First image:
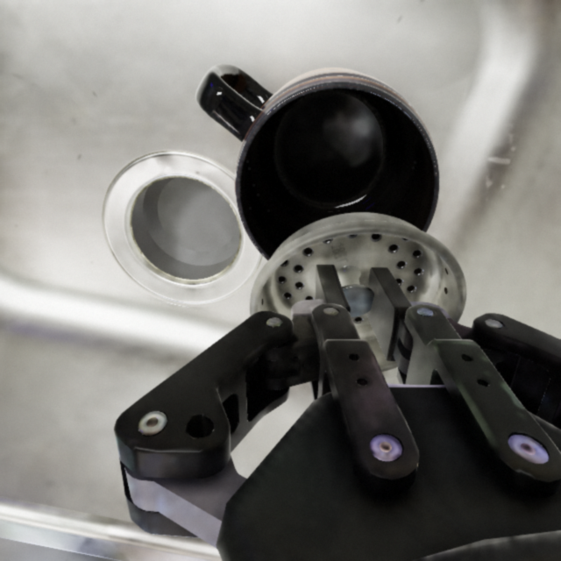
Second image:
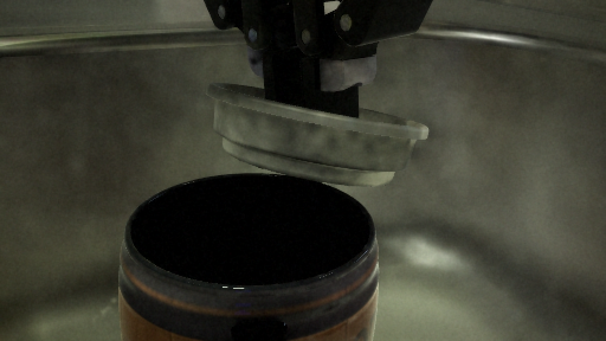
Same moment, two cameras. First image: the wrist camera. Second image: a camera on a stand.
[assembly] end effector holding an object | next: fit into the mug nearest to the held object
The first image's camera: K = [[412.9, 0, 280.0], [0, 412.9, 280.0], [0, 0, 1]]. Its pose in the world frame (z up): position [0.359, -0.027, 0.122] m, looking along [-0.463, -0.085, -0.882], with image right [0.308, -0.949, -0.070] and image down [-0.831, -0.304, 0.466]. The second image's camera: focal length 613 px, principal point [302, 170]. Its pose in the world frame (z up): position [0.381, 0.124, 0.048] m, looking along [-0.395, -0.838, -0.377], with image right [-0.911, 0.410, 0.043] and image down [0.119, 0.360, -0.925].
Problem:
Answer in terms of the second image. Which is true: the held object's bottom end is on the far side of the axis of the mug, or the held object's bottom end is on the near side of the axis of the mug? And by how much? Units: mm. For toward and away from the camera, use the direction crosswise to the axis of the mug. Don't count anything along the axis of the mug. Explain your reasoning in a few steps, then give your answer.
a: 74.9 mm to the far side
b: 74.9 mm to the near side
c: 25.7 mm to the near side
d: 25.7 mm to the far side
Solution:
The second image: leading end at [306, 166], mug at [252, 220]
The first image: leading end at [348, 274], mug at [336, 196]
Let g be the gap along the axis, d the offset away from the second image's camera, and s the offset to the right in the second image
s ≈ 18.8 mm
In the second image it looks 20.3 mm out along the axis: 0.89 g + 0.45 d - 0.02 s = 20.3
In the first image it looks 33.3 mm out along the axis: 0.29 g + 0.77 d + 0.56 s = 33.3
Solving: g = 10.2 mm, d = 25.7 mm
=> d
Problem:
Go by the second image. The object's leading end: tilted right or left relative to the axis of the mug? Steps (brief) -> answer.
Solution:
Leading end at [306, 166]
20 mm back along its center line: [317, 114]
If it were straight, that would be at [309, 115]
The difference has a component of 8.6 px right
At about 2.72 px/mm, that's 8.6 / 2.72 = 3.2 mm
Its rear end leans asin(3.2 / 20) = 9° that way, so its leading end points left
=> Left
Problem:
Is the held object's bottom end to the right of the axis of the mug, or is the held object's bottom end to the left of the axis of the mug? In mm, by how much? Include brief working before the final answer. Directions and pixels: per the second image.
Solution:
Leading end at [306, 166], mug at [252, 220]
Gap along the axis ≈ 10.2 mm
Pushed straight in, it lands at [305, 191]
Its miss has a component of 51.9 px right
Scale that way ≈ 2.76 px/mm
Offset = 51.9 / 2.76 = 18.8 mm
=> 18.8 mm right
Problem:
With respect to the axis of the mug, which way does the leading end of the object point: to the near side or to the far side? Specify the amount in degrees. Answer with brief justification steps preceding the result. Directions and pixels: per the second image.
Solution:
If it were straight, the object would be seen about 68° from end-on
It's seen about 81° from end-on
Its rear end leans 81 - 68 = 13° to the far side, so its leading end points to the near side
=> 13° to the near side
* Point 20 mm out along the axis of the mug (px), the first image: [338, 211]
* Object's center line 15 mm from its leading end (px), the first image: [352, 299]
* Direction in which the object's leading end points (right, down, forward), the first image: [0.01, -0.68, 0.73]
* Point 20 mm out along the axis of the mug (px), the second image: [253, 166]
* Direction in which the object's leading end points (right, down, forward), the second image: [-0.20, 0.97, 0.16]
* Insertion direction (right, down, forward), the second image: [-0.04, 0.93, 0.38]
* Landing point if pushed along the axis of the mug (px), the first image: [347, 264]
